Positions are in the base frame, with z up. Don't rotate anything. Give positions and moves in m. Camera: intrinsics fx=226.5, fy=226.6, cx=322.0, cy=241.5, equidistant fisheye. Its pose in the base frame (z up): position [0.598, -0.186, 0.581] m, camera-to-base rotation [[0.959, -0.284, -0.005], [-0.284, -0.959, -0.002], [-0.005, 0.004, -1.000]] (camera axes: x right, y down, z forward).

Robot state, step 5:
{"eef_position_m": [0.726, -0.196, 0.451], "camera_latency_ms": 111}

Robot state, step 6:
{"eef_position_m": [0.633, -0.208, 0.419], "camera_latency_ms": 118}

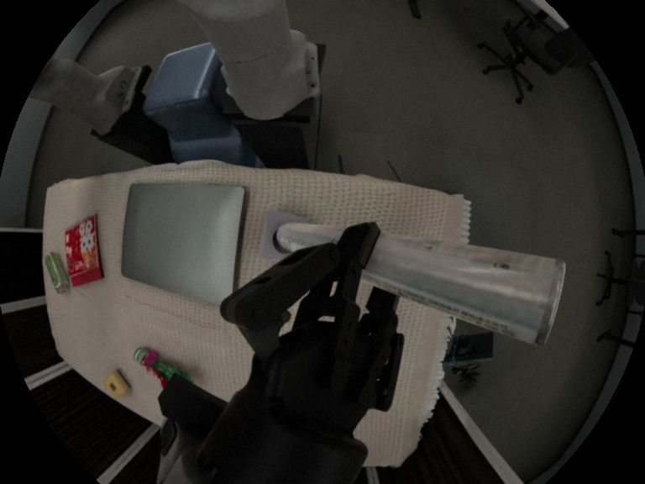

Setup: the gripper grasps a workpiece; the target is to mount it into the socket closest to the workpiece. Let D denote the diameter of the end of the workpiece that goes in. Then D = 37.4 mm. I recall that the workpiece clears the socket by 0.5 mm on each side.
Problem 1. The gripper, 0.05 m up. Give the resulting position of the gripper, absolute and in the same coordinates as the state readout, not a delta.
[0.633, -0.208, 0.469]
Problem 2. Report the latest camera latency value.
118 ms
